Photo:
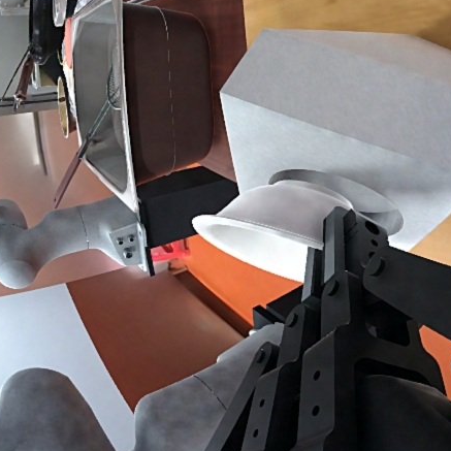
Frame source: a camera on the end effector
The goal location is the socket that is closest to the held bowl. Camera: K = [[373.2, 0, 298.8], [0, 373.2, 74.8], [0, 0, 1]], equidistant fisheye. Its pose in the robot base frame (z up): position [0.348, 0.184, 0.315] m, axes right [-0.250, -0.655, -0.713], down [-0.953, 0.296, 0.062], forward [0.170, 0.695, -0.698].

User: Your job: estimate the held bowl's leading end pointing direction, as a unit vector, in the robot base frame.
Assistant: [0.73, 0.01, -0.69]

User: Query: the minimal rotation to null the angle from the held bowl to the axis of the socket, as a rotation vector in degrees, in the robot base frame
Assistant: [-1, 4, -1]

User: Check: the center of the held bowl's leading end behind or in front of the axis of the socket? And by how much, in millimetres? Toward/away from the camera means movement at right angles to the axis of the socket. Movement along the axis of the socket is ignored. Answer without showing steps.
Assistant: 8.0 mm in front

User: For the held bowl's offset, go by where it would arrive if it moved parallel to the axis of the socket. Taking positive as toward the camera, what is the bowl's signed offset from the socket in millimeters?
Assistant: +8.0 mm

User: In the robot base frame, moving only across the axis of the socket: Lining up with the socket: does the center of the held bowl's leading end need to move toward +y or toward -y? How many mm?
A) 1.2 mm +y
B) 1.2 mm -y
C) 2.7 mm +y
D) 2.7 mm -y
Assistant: B

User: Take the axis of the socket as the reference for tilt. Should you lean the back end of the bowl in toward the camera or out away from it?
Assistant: toward

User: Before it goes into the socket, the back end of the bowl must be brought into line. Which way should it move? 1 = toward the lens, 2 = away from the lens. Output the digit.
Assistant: 1
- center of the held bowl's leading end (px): (312, 200)
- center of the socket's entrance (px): (334, 208)
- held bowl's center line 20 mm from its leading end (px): (300, 237)
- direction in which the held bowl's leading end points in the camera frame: [0.30, -0.73, 0.61]
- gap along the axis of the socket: 3.1 mm
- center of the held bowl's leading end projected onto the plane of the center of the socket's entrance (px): (314, 194)
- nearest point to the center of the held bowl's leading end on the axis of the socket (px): (332, 213)
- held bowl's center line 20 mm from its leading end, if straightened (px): (297, 236)
